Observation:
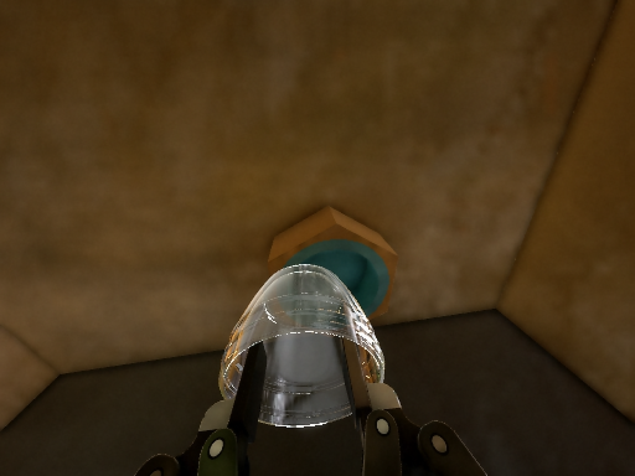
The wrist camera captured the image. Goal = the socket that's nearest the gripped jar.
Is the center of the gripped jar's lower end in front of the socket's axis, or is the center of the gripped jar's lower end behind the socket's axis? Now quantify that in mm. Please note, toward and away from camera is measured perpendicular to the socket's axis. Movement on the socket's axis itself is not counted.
In front, 7.9 mm

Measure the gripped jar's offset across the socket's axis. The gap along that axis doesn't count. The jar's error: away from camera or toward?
Toward the camera.

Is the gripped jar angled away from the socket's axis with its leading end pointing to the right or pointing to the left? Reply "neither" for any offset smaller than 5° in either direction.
neither

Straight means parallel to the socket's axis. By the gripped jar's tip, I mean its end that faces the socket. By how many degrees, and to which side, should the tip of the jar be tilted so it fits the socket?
2° to the left

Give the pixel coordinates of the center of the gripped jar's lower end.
[304, 297]

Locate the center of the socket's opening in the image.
[333, 290]

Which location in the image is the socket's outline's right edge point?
[379, 283]

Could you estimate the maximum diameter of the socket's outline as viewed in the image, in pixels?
93 px

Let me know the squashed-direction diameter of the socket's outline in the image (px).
72 px

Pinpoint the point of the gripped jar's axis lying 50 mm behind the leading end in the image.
[303, 358]

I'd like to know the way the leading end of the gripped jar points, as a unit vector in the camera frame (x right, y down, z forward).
[-0.05, -0.42, 0.90]

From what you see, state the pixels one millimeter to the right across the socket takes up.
1.1

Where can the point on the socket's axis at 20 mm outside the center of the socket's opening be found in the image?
[337, 306]

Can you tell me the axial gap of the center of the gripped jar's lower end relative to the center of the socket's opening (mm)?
12.2 mm

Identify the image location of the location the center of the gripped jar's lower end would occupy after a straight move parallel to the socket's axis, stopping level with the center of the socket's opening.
[304, 287]

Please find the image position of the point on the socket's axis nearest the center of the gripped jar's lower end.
[336, 299]

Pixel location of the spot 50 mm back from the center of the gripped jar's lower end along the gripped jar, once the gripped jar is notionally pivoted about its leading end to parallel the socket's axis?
[306, 358]
